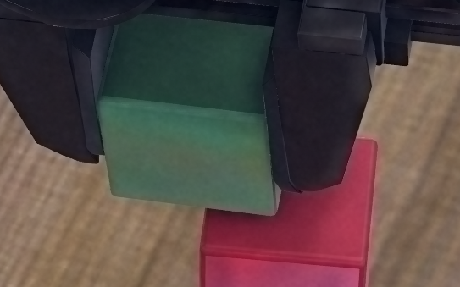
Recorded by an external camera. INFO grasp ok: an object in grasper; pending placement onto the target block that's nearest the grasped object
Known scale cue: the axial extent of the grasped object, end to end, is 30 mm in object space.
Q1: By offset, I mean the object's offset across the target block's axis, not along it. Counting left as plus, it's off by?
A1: 14.5 mm
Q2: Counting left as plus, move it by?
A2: -14.5 mm
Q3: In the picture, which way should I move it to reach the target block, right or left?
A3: right
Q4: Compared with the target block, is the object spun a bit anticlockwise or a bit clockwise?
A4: clockwise
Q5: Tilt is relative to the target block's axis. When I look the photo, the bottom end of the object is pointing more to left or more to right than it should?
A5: right
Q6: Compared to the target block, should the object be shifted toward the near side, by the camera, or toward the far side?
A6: Toward the near side, 5.0 mm.
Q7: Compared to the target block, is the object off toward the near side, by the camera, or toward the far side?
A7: Toward the far side, 5.0 mm.
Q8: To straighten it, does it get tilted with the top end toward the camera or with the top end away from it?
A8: Top away
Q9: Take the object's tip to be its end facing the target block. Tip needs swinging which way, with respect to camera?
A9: Toward the camera.
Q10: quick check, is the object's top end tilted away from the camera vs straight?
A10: no
